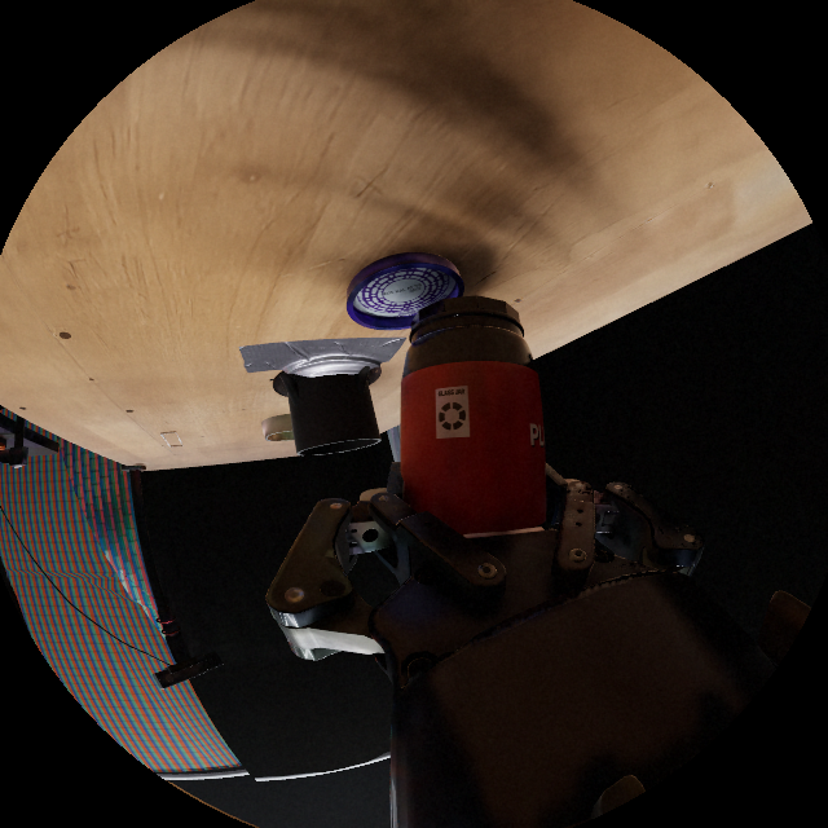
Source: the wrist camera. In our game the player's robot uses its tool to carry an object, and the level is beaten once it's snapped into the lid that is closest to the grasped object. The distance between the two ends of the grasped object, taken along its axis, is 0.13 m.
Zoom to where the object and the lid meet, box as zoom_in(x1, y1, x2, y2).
zoom_in(270, 190, 720, 640)
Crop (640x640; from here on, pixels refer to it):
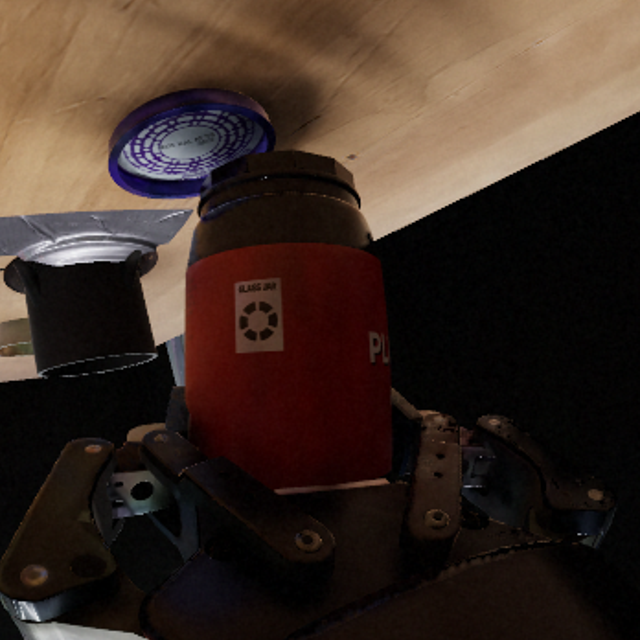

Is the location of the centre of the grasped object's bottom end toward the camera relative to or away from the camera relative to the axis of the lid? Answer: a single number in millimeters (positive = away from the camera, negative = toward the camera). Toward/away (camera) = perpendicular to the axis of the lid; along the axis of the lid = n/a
7.0

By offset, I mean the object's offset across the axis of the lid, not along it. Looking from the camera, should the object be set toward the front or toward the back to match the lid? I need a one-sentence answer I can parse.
It should be set toward the front.

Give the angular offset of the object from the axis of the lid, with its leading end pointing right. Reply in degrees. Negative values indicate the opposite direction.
11

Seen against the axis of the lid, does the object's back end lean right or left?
Left
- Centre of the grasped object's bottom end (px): (277, 187)
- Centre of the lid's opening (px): (193, 158)
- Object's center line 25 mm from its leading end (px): (281, 248)
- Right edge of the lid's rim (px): (267, 138)
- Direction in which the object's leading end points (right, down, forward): [-0.01, -0.99, 0.17]
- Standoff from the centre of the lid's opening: 18.5 mm
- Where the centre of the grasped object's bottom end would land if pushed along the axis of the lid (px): (264, 148)
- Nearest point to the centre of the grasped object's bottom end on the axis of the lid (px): (202, 198)
